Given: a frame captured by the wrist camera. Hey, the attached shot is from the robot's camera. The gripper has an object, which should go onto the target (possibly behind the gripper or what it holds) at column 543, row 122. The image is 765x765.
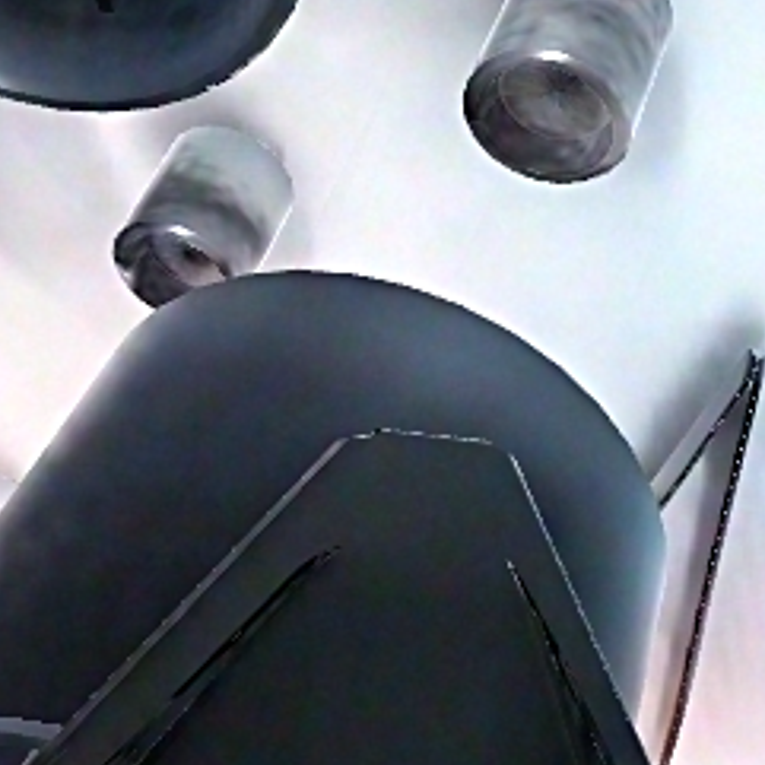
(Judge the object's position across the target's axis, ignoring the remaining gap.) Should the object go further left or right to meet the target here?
right
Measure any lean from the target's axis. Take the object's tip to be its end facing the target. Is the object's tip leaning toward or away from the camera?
It's leaning away from the camera.
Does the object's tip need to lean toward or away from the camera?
It needs to lean toward the camera.
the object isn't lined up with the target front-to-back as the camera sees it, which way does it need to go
forward, toward the camera
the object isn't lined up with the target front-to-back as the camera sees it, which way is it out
back, away from the camera
